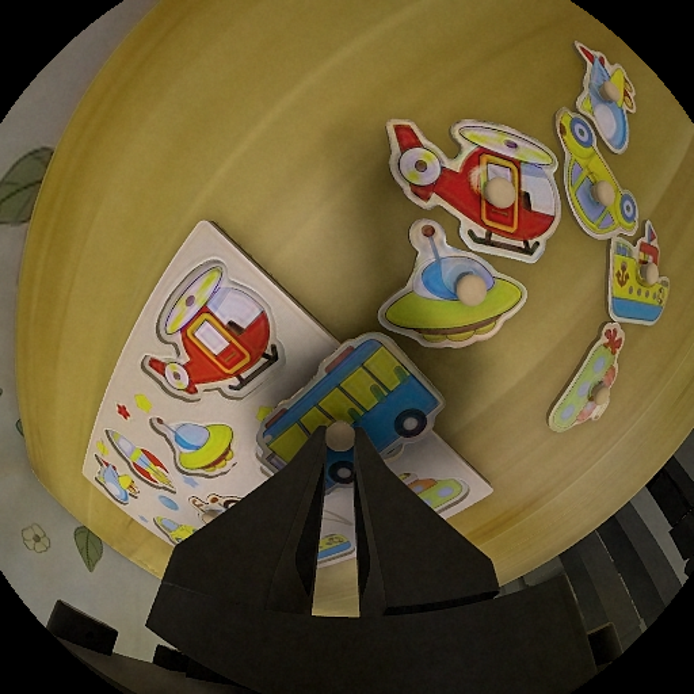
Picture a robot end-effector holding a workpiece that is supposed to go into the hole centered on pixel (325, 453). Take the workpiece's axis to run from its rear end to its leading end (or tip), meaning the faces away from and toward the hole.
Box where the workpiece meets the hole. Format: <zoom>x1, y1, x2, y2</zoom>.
<zoom>150, 170, 540, 560</zoom>
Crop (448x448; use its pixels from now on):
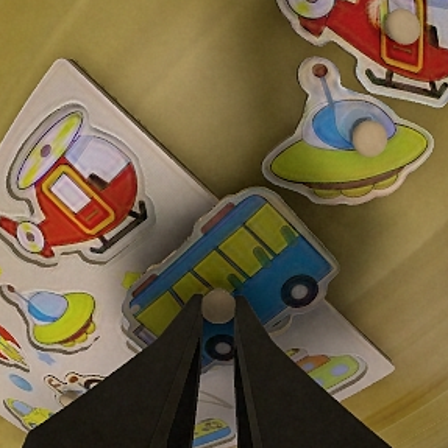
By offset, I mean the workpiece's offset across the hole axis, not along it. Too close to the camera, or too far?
Too close.
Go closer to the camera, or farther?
Farther.
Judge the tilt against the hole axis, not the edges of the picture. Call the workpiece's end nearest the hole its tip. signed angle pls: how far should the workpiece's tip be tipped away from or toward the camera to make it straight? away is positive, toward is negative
-8.7°
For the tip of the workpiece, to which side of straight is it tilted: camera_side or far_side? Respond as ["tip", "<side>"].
["tip", "far_side"]
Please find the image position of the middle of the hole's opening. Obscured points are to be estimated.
[201, 325]
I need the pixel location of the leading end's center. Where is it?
[220, 296]
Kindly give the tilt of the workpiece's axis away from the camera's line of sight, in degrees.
29.8
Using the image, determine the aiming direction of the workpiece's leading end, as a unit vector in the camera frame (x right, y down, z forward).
[0.02, -0.23, 0.97]
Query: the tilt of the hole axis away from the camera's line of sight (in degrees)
44.0
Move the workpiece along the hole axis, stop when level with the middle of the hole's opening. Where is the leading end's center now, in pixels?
[222, 280]
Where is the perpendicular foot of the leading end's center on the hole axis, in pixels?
[199, 342]
